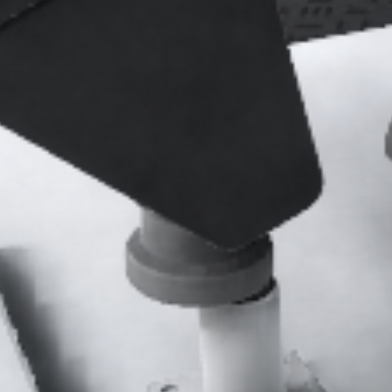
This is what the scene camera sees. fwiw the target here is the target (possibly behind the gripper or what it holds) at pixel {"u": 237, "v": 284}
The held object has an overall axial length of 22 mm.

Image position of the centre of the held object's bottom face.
[199, 272]
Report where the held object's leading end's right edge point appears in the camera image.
[273, 269]
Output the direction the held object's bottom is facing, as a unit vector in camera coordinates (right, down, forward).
[-0.01, 0.92, 0.39]
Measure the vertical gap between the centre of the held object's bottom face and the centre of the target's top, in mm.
2.1 mm
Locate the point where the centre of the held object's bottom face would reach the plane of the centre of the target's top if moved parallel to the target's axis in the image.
[201, 290]
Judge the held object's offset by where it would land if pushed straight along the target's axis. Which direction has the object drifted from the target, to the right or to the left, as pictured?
It has drifted to the left.
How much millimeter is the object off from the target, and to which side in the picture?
3.6 mm to the left
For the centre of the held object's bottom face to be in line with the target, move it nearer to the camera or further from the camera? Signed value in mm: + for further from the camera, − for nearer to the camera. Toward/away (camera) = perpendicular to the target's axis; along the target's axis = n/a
+0.7
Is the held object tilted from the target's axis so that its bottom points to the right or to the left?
Left
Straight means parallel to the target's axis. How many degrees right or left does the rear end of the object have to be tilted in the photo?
3° left.
